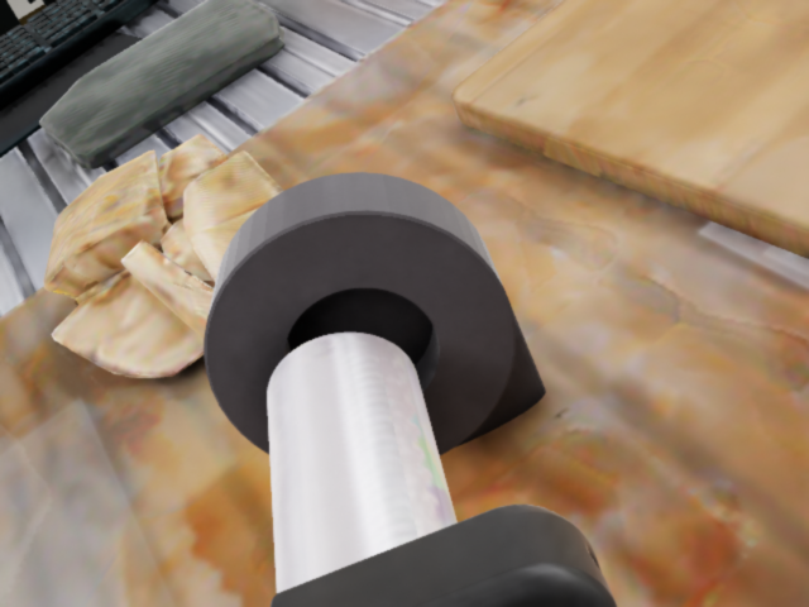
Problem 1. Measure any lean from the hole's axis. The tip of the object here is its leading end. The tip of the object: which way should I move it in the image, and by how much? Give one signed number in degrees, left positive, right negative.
-4°

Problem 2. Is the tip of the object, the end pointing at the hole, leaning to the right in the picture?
No

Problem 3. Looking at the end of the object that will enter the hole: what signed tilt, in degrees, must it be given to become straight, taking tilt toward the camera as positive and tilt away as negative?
-8°

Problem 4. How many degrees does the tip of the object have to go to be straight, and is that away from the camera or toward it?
8°, away from the camera

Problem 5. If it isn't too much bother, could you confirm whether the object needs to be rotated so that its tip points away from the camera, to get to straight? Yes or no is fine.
Yes

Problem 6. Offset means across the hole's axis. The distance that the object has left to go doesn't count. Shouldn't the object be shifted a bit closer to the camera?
Yes

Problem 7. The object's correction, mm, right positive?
6.0 mm
